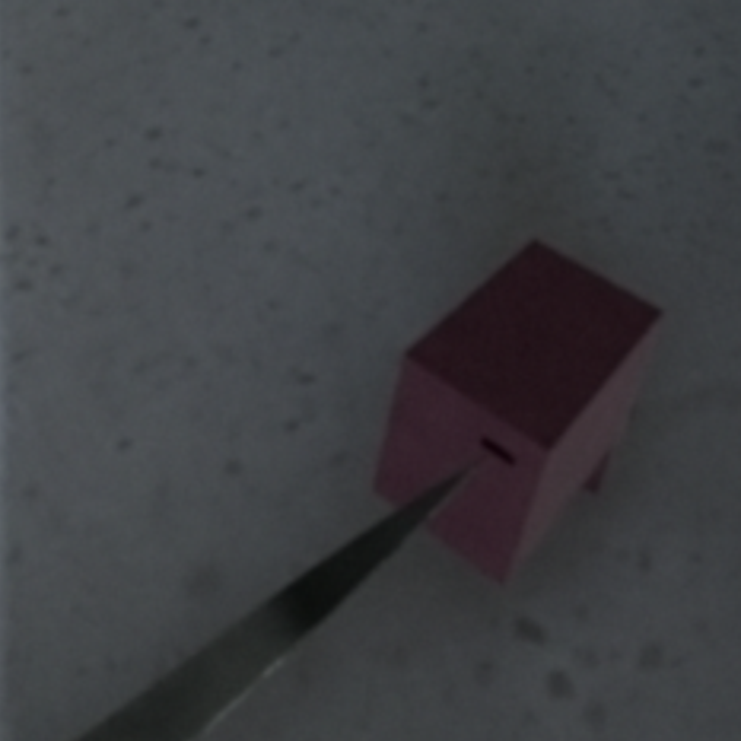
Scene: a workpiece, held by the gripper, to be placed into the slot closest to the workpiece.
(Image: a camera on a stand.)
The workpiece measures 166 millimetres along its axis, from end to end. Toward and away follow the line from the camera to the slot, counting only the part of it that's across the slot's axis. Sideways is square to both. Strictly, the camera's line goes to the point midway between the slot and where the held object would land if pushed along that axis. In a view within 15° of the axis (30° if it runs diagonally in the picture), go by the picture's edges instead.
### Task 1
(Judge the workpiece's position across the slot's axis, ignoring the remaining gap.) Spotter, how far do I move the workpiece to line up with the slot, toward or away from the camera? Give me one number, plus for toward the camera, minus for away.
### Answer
-4.0 mm
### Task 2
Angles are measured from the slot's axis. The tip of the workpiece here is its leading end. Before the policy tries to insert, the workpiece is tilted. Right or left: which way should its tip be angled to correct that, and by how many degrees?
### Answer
Left, 8.0 degrees
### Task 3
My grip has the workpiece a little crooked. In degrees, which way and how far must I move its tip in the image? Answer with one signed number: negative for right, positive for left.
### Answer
8.0°
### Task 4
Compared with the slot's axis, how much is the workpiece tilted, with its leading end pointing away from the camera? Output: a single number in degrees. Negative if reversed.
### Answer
-11.4
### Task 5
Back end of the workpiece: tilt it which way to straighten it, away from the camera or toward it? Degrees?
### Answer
Toward the camera, 11.4°
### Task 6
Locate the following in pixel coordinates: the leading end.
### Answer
(487, 455)
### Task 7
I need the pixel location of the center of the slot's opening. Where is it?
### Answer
(497, 450)
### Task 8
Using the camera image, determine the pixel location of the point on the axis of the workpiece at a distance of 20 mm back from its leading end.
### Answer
(360, 557)
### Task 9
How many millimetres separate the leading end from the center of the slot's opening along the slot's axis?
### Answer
5.3 mm
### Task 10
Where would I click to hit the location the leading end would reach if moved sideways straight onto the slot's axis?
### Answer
(475, 475)
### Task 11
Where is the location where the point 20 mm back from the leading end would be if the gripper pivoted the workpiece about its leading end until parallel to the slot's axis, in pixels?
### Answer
(389, 564)
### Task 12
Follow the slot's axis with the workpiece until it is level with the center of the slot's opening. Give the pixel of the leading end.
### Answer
(509, 430)
